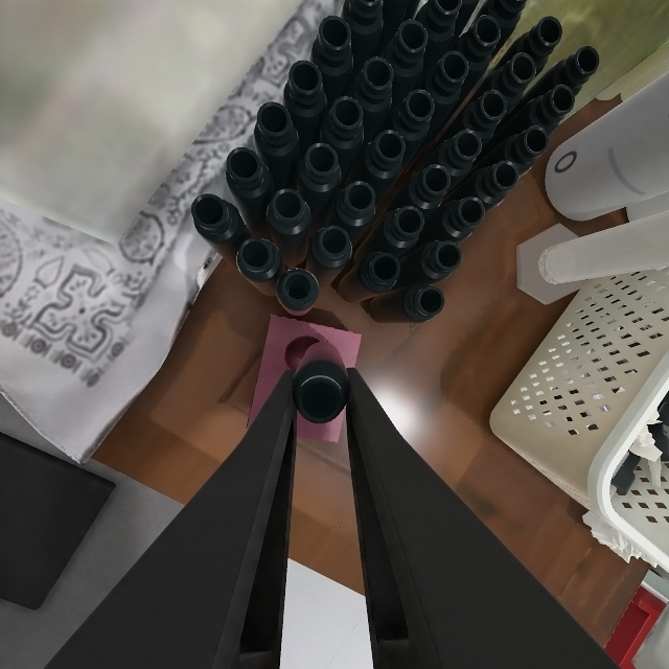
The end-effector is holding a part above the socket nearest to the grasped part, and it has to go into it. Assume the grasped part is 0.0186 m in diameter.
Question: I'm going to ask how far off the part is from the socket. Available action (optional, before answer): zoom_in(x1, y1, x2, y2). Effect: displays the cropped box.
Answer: zoom_in(270, 300, 390, 420)
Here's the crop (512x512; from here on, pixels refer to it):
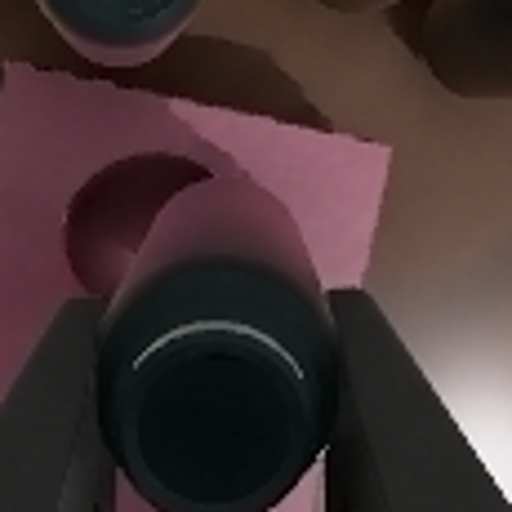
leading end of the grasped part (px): (225, 255)
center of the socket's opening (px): (154, 247)
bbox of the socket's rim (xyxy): [58, 152, 248, 341]
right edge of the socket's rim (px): (249, 245)
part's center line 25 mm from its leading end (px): (222, 299)
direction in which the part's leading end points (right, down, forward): [-0.04, -0.07, 1.00]
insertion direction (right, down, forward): [-0.14, -0.04, 0.99]

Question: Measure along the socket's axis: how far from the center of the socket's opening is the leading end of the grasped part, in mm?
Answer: Hard to tell when looking along the axis: probably 0 to 15 mm. A look from the side would help.
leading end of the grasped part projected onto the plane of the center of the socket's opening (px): (222, 251)

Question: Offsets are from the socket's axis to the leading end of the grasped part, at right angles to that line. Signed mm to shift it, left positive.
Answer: 8.3 mm

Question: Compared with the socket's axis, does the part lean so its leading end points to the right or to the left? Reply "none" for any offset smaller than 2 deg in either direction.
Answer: right

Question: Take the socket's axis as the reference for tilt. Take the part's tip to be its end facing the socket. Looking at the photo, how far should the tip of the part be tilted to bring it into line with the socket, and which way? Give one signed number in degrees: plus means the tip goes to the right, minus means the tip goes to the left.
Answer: -6°

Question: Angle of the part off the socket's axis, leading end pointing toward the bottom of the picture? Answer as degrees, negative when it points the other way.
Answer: -2

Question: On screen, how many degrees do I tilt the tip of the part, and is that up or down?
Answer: 2°, down

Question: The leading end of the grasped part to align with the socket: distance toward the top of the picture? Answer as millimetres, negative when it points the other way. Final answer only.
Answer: 0.7

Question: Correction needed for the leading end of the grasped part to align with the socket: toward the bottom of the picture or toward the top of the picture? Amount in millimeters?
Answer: 0.7 mm up
